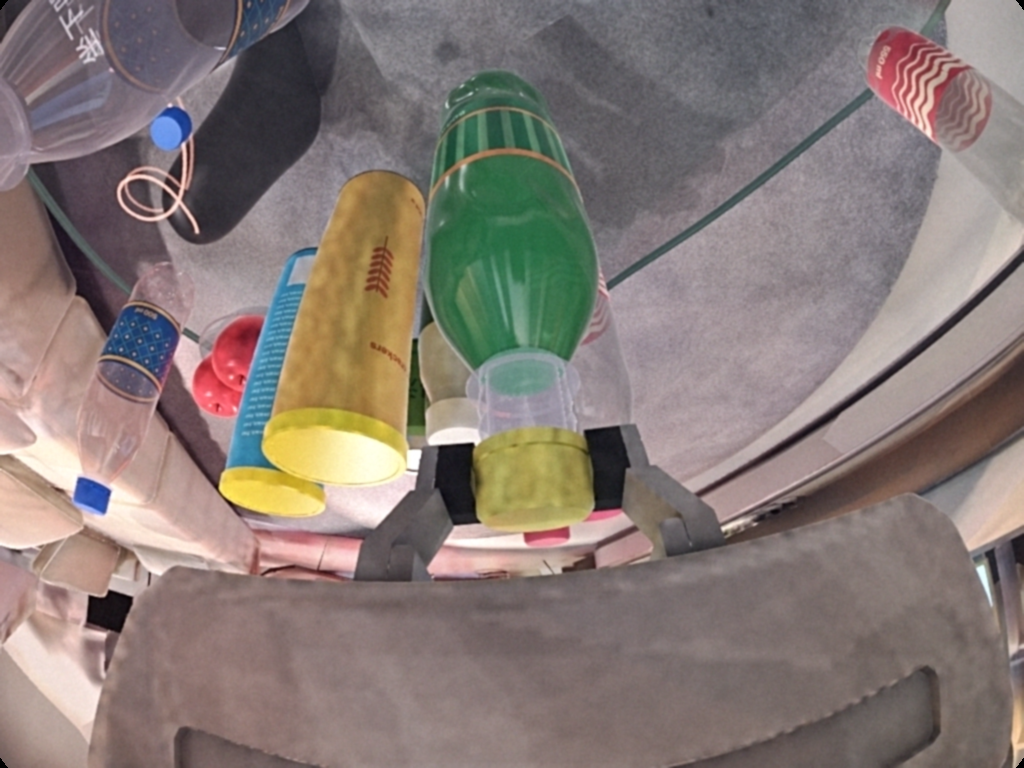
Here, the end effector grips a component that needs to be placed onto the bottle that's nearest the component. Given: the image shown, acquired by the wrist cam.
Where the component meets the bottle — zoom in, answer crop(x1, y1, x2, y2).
crop(430, 380, 610, 560)
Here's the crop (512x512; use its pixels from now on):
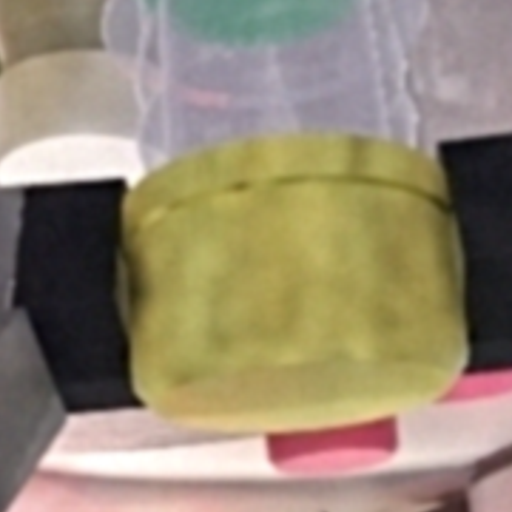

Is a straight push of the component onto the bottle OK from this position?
Yes. It's lined up and straight, so guide it straight on.
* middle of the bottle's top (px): (281, 183)
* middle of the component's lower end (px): (285, 203)
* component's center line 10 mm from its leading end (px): (294, 302)
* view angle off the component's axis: 68°
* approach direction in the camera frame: [-0.07, -0.84, 0.53]
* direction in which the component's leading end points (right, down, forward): [-0.07, -0.85, 0.52]
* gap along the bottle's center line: 1.5 mm
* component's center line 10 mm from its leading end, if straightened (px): (295, 301)
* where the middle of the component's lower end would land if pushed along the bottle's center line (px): (284, 189)
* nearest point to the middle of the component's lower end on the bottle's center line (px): (283, 197)
